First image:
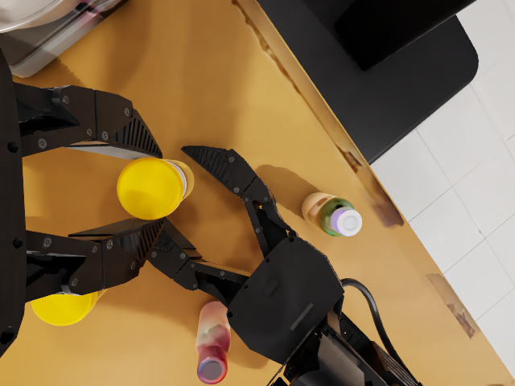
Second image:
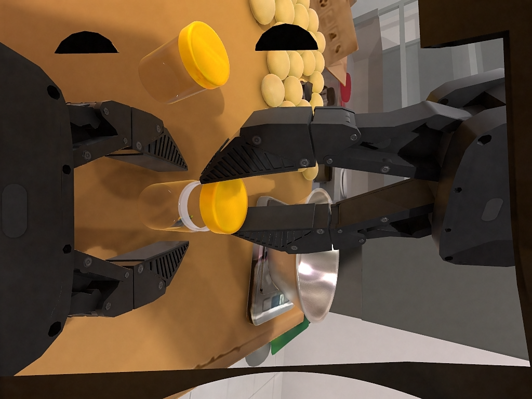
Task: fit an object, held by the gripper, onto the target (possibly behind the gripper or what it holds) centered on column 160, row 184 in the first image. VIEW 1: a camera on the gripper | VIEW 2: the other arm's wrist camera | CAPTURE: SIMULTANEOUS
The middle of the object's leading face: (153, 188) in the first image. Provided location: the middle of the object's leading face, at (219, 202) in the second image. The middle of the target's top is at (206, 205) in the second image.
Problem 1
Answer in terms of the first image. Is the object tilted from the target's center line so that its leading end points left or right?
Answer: right
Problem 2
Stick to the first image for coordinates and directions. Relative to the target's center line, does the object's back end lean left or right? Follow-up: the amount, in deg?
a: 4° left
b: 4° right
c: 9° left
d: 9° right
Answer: a
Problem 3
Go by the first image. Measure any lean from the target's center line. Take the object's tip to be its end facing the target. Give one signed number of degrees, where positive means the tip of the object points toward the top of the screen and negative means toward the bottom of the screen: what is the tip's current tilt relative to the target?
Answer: -5
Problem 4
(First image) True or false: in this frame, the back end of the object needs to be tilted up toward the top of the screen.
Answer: False
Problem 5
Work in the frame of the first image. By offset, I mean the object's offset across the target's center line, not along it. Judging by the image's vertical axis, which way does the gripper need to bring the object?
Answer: Up
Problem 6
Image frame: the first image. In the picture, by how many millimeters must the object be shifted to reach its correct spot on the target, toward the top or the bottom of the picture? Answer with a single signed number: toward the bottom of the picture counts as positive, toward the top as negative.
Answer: -1.6 mm
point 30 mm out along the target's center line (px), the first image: (150, 188)
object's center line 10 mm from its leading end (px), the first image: (149, 188)
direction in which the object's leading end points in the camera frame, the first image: [-0.06, -0.02, 1.00]
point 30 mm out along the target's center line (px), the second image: (236, 205)
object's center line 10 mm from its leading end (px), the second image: (230, 202)
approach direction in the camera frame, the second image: [-0.85, 0.03, 0.53]
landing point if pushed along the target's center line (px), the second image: (206, 202)
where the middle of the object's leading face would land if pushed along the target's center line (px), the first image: (158, 187)
